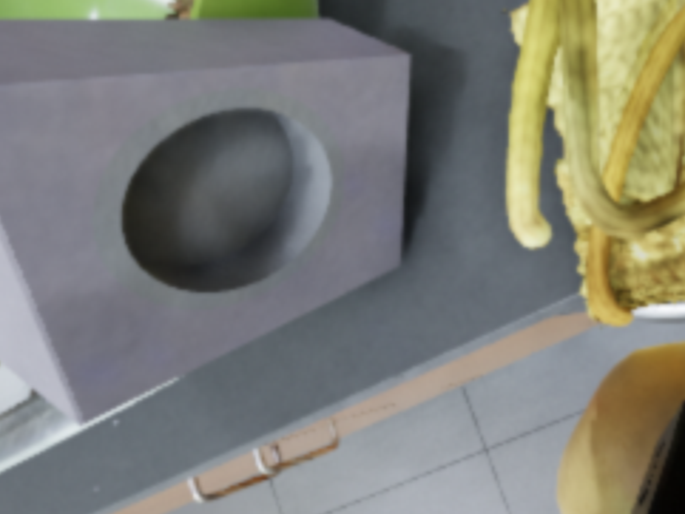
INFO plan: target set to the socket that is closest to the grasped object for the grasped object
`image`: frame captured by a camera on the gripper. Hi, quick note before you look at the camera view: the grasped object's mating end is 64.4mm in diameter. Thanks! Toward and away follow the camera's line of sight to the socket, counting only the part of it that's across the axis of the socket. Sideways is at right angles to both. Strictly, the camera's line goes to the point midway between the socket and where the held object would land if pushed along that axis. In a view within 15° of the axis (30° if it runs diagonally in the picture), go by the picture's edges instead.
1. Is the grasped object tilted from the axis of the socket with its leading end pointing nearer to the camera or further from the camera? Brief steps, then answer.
If it were straight, the grasped object would be seen about 80° from end-on
It's seen about 88° from end-on
Its back end leans 88 - 80 = 8° further from the camera, so its leading end points nearer to the camera
=> nearer
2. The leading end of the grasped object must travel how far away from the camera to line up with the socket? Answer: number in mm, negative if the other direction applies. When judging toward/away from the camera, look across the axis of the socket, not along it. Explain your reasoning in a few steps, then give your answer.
Leading end at [582, 415], socket at [243, 204]
Gap along the axis ≈ 134.1 mm
Pushed straight in, it lands at [227, 207]
Its miss has a component of 10.7 px nearer to the camera
Scale that way ≈ 2.77 px/mm
Offset = 10.7 / 2.77 = 3.9 mm
=> 3.9
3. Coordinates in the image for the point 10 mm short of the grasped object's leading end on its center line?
[616, 433]
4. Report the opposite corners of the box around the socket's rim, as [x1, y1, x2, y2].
[122, 108, 331, 292]
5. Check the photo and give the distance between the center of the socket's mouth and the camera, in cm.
21.5 cm
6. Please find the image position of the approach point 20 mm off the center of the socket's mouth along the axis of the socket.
[287, 229]
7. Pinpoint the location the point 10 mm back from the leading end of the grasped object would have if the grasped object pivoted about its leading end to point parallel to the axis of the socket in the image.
[615, 434]
